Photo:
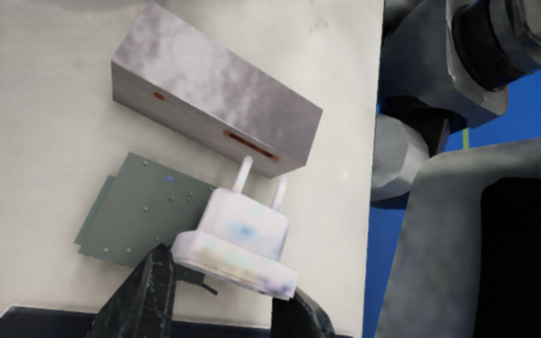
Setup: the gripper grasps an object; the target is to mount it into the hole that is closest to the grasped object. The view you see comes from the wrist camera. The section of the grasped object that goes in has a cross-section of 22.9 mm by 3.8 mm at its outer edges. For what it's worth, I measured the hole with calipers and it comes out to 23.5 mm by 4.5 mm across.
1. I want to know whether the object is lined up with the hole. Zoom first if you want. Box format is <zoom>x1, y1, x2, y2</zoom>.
<zoom>170, 80, 410, 320</zoom>
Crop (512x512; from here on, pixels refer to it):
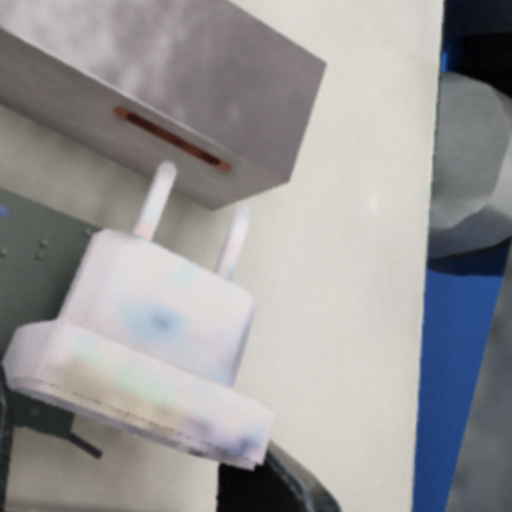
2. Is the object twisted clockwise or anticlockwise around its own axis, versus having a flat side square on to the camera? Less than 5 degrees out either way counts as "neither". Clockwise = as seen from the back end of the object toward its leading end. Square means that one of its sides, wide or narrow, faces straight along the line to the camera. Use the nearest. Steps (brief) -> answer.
Across its leading end, its midline runs from [161, 158] to [252, 210]
Square to the camera, that would run from [155, 166] to [261, 203]
So it's rolled about 24° clockwise
Answer: clockwise
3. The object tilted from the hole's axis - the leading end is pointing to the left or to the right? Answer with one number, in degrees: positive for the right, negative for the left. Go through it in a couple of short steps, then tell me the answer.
Leading end at [208, 185]
30 mm back along its center line: [159, 325]
If it were straight, that would be at [156, 325]
The difference has a component of 2.3 px to the right
At about 5.37 px/mm, that's 2.3 / 5.37 = 0.4 mm
Its back end leans asin(0.4 / 30) = 1° that way, so its leading end points to the left
Answer: -1
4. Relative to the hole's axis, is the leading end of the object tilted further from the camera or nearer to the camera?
further
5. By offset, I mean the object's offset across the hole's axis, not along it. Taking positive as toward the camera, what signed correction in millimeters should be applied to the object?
-6.4 mm
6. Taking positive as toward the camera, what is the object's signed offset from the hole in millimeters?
+6.4 mm
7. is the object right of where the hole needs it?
yes
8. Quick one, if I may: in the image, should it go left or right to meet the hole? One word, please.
left
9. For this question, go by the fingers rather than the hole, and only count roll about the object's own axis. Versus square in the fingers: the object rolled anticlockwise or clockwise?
clockwise
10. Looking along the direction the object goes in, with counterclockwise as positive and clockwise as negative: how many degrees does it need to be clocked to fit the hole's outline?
4°
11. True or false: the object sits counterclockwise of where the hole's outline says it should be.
False.
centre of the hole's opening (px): [173, 140]
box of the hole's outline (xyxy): [126, 113, 219, 164]
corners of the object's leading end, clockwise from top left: [157, 161], [165, 156], [257, 208], [247, 211]
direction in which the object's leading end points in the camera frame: [0.30, -0.86, 0.41]
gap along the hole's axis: 9.3 mm
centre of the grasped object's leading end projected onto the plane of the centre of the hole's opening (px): [222, 146]
